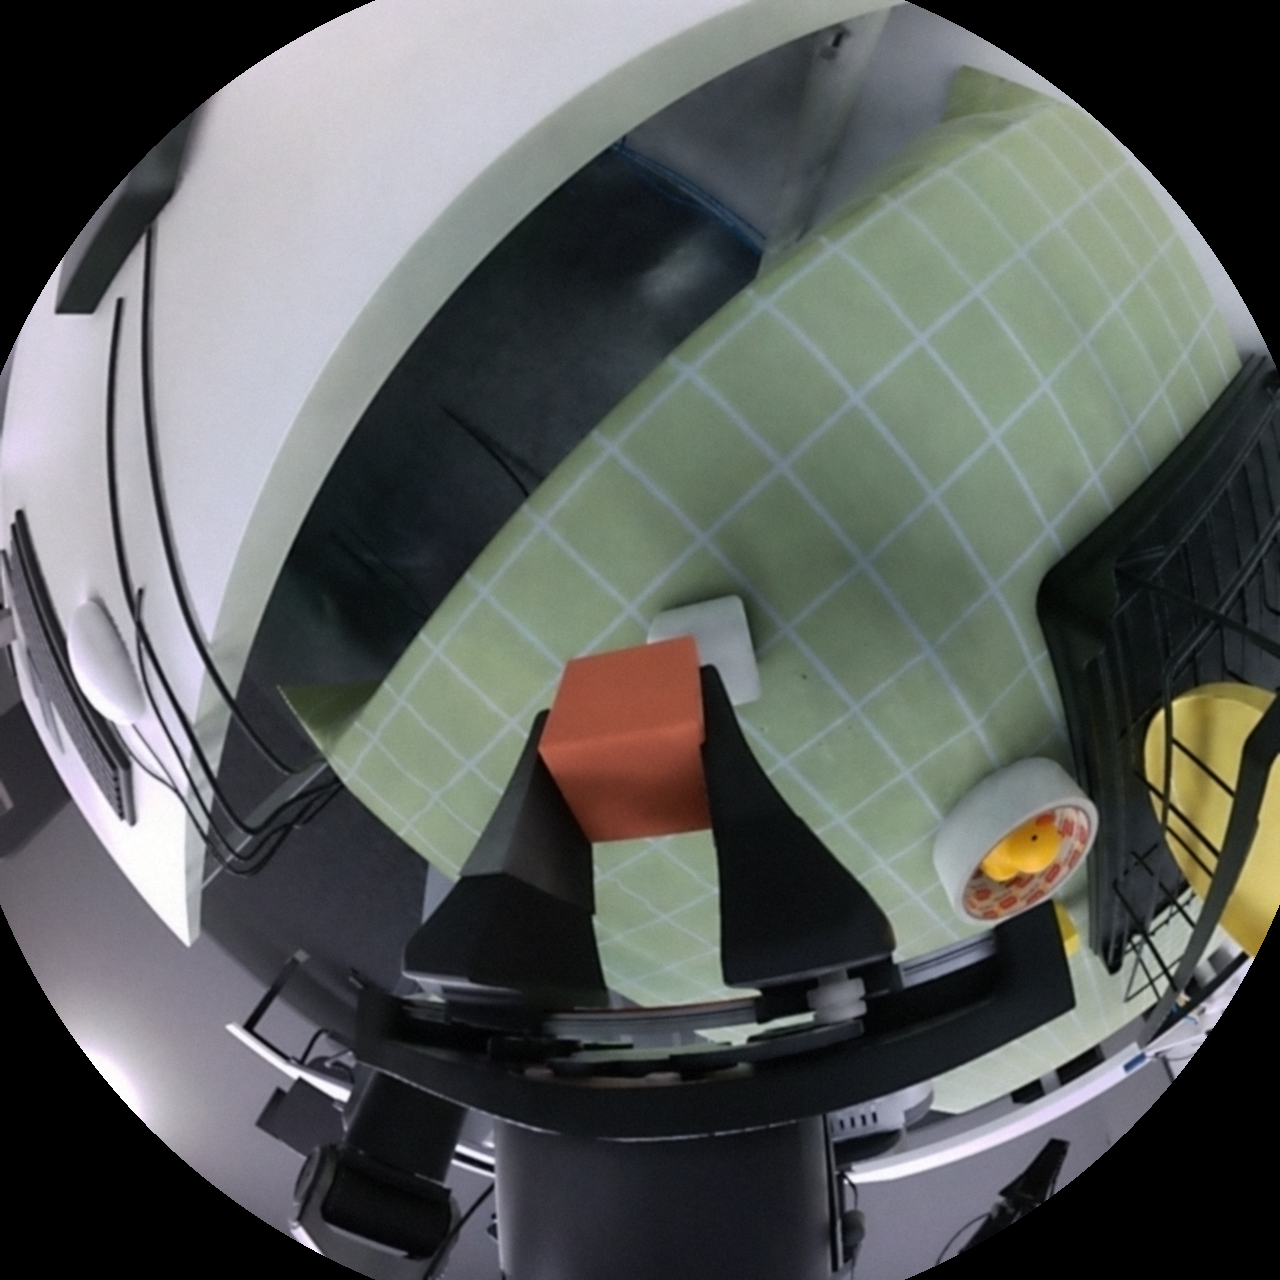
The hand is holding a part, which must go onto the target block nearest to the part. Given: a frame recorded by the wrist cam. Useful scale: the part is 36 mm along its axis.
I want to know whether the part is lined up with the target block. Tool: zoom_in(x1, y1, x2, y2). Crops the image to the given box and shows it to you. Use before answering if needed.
zoom_in(410, 490, 770, 850)
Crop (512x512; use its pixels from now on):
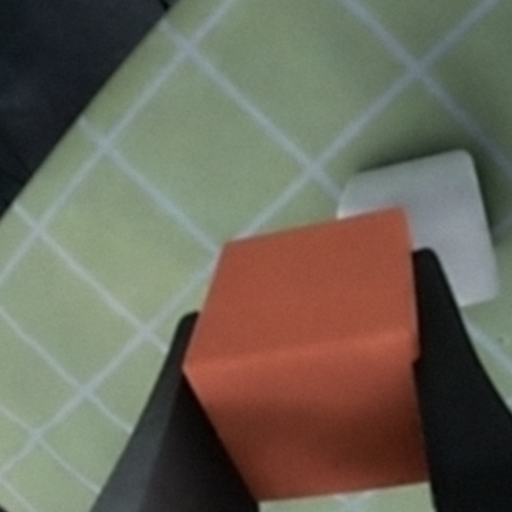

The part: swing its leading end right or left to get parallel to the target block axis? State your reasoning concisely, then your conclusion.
Leading end at (335, 296)
30 mm back along its center line: (326, 405)
If it were straight, that would be at (311, 381)
The difference has a component of 18.3 px right
At about 6.21 px/mm, that's 18.3 / 6.21 = 2.9 mm
Its rear end leans asin(2.9 / 30) = 6° that way, so its leading end points left
Answer: Right

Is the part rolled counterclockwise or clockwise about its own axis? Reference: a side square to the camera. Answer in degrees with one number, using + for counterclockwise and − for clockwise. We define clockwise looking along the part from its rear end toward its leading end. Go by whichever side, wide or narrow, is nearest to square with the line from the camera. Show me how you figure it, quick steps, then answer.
Across its leading end, its midline runs from (251, 311) to (423, 279)
Square to the camera, that would run from (246, 289) to (423, 302)
So it's rolled about 18° counterclockwise
Answer: 18

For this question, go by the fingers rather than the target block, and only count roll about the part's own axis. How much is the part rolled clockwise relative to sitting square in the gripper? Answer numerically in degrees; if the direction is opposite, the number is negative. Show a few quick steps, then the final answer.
Across its leading end, its midline runs from (251, 311) to (423, 279)
Square in the fingers, that would run from (254, 318) to (420, 271)
So it's rolled about 6° clockwise
Answer: 6

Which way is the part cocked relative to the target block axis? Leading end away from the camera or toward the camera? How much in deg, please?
Toward, 9°

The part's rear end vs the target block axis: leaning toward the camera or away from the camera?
Away

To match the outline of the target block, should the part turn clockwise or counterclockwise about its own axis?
Counterclockwise

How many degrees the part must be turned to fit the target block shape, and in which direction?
2° counterclockwise

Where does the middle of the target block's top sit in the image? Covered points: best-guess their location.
(419, 256)

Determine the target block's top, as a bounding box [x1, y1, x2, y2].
[335, 179, 498, 325]

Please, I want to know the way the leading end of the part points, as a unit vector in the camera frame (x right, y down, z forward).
[0.05, -0.50, 0.86]

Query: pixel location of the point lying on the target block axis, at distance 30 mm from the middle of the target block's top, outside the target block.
(417, 318)

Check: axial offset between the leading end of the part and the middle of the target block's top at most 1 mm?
No

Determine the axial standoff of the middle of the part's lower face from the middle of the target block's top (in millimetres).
28.4 mm

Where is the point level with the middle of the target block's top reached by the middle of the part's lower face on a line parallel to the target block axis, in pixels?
(350, 241)

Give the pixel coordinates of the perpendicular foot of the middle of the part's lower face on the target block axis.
(417, 314)

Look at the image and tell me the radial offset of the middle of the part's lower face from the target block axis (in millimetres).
16.7 mm
